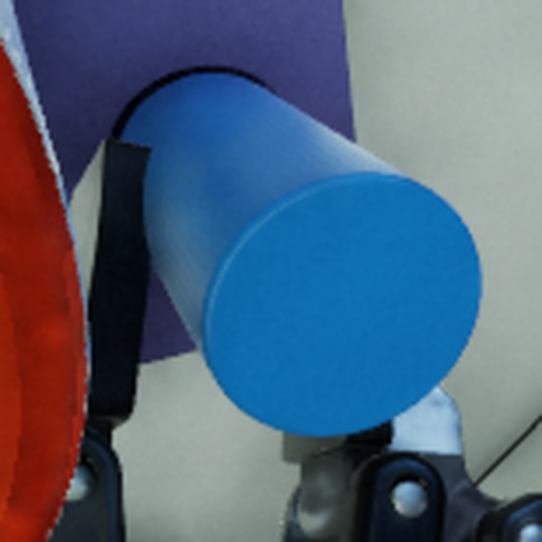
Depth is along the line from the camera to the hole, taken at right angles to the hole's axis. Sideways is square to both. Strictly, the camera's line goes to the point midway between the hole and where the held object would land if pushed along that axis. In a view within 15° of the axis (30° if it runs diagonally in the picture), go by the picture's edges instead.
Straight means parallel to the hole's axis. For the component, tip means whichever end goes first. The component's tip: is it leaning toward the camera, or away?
away
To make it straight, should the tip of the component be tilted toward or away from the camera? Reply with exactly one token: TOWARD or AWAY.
TOWARD
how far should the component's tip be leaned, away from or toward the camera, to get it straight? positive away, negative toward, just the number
-14.1°
